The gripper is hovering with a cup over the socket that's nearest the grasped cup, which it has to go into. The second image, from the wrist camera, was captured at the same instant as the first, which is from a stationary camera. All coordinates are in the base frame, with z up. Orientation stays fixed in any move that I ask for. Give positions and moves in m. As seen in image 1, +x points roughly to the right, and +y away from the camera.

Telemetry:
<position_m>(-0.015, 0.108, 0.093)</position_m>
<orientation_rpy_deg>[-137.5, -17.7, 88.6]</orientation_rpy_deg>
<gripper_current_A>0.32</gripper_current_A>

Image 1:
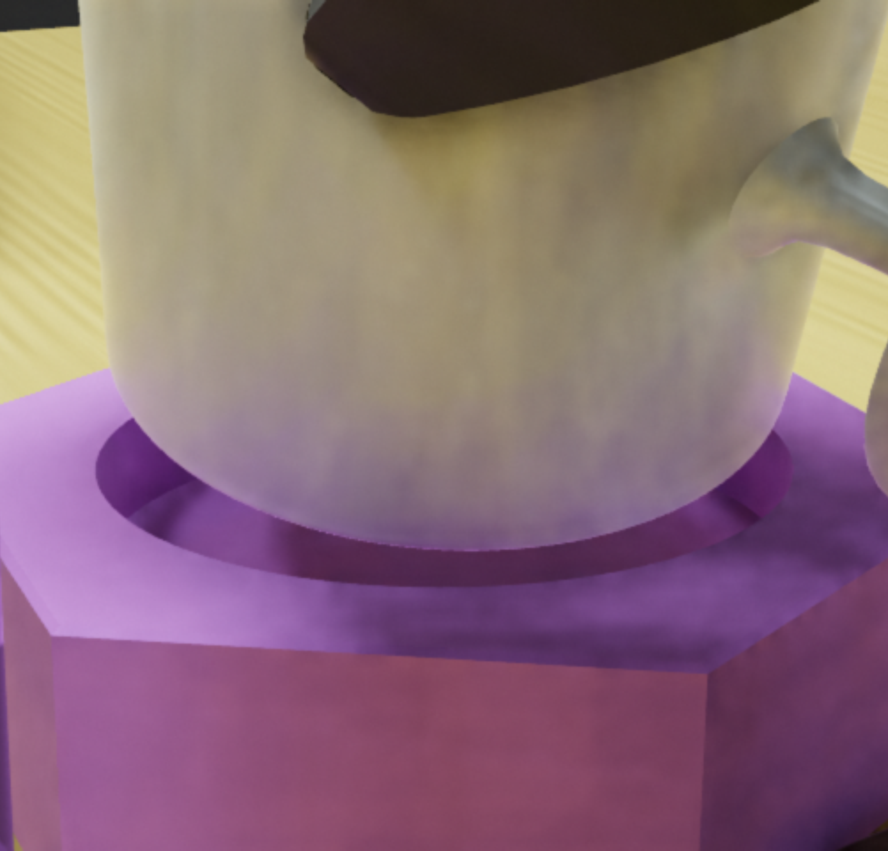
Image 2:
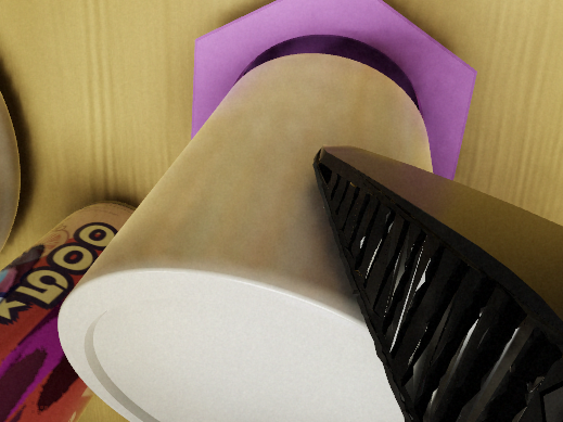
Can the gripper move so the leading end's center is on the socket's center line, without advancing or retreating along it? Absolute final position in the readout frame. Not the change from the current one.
(-0.015, 0.108, 0.093)
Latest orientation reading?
[-137.5, -17.7, 88.6]
